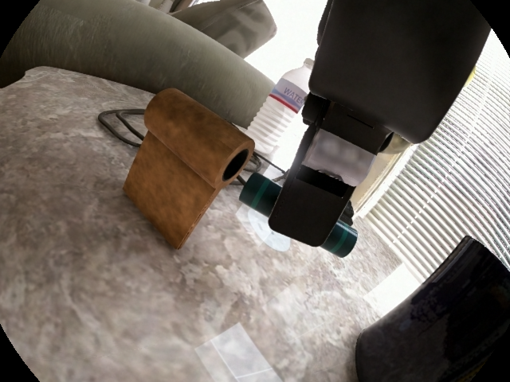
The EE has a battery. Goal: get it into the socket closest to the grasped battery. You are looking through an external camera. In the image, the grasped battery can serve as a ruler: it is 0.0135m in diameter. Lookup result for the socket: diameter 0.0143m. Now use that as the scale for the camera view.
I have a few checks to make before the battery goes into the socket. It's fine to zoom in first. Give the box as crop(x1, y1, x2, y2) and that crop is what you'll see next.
crop(160, 120, 370, 330)
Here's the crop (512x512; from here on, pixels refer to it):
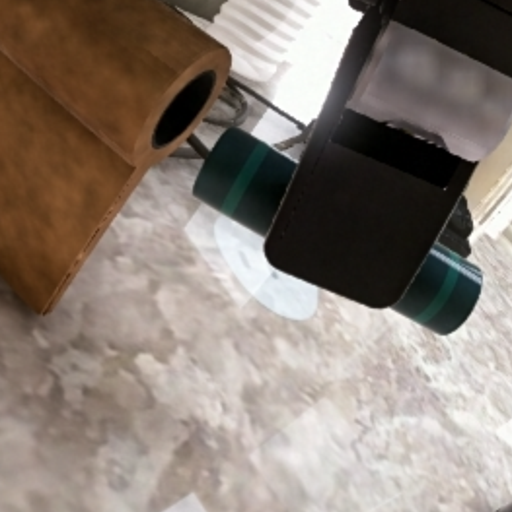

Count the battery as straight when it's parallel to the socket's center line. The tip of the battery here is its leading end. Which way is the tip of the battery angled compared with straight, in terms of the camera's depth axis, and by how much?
Toward the camera, 4°

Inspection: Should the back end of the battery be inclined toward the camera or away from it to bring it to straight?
The back end should be inclined 4° toward the camera.

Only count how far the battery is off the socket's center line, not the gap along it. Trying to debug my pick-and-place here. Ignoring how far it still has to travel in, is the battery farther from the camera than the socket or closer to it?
Farther

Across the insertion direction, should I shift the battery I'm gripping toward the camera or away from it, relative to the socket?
I should shift it toward the camera.

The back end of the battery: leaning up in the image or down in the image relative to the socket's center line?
up

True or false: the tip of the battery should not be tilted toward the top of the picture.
False

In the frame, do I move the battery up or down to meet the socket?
up

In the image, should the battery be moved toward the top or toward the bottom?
Top
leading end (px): (209, 158)
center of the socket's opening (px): (184, 110)
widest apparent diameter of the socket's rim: 88 px
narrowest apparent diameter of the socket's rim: 27 px
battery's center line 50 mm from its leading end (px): (462, 303)
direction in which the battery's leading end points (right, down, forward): [-0.86, -0.50, 0.08]
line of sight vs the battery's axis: 82°
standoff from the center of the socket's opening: 7.9 mm
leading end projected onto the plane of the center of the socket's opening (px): (173, 130)
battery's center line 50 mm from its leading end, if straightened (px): (444, 345)
